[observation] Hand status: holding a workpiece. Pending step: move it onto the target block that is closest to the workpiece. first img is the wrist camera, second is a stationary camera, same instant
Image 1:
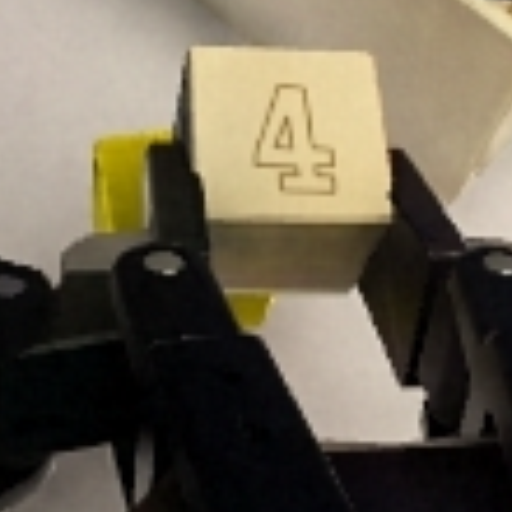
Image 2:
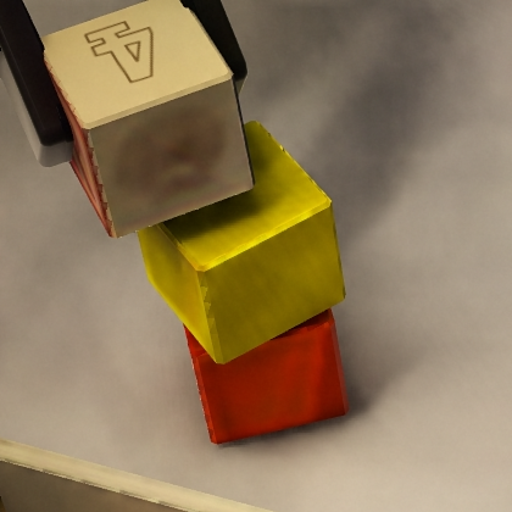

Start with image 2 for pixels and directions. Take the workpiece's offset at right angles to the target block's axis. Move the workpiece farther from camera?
No
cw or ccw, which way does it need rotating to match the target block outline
ccw
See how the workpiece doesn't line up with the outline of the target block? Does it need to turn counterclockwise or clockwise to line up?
counterclockwise
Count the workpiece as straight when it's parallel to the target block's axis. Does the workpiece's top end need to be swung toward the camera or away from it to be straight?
The top end needs to be swung toward the camera.
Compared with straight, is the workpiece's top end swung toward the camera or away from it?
The top end is swung away from the camera.
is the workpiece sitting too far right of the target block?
no
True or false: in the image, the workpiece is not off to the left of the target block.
False
